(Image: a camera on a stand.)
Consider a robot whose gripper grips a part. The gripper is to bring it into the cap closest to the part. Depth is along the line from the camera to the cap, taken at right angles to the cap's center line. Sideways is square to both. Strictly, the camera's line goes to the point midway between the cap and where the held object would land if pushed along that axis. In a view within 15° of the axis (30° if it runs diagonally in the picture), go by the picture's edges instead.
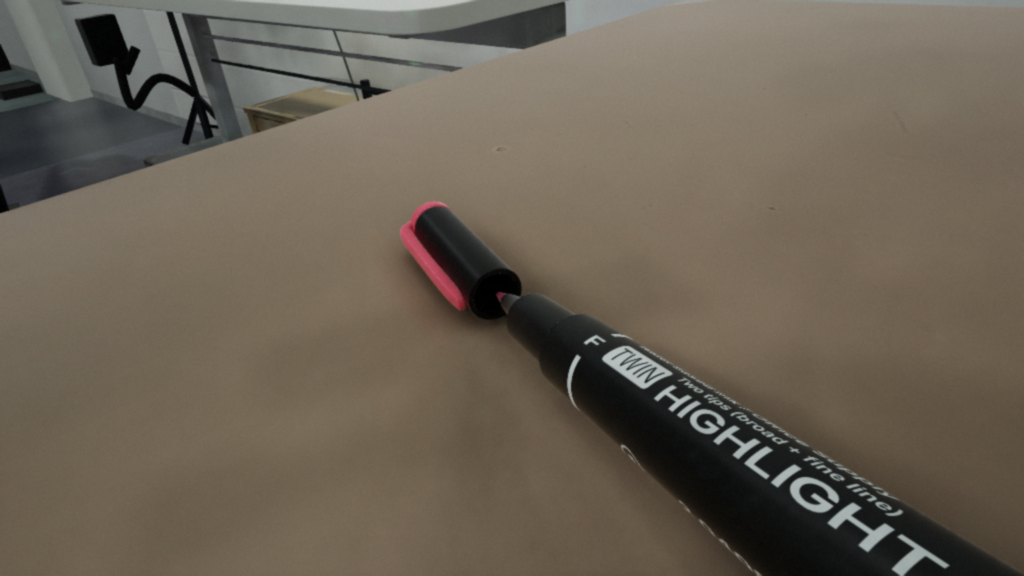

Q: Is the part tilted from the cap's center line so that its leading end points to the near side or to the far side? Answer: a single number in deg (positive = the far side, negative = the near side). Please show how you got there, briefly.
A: If it were straight, the part would be seen about 38° from end-on
It's seen about 24° from end-on
Its rear end leans 38 - 24 = 14° to the near side, so its leading end points to the far side
=> 14
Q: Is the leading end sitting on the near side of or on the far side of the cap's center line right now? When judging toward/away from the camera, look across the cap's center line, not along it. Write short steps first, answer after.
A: Leading end at (497, 293), cap at (496, 295)
Gap along the axis ≈ 2.6 mm
Pushed straight in, it lands at (492, 287)
Its miss has a component of 8.3 px to the near side
Scale that way ≈ 4.39 px/mm
Offset = 8.3 / 4.39 = 1.9 mm
=> Near side
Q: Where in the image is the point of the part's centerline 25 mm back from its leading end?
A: (556, 337)
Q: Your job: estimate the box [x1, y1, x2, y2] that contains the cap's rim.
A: [473, 273, 517, 315]
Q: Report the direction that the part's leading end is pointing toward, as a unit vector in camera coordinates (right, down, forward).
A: [-0.35, -0.24, 0.91]
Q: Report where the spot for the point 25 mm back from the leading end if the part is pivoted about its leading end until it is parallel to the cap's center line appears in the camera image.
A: (567, 372)
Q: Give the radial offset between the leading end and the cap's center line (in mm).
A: 1.9 mm
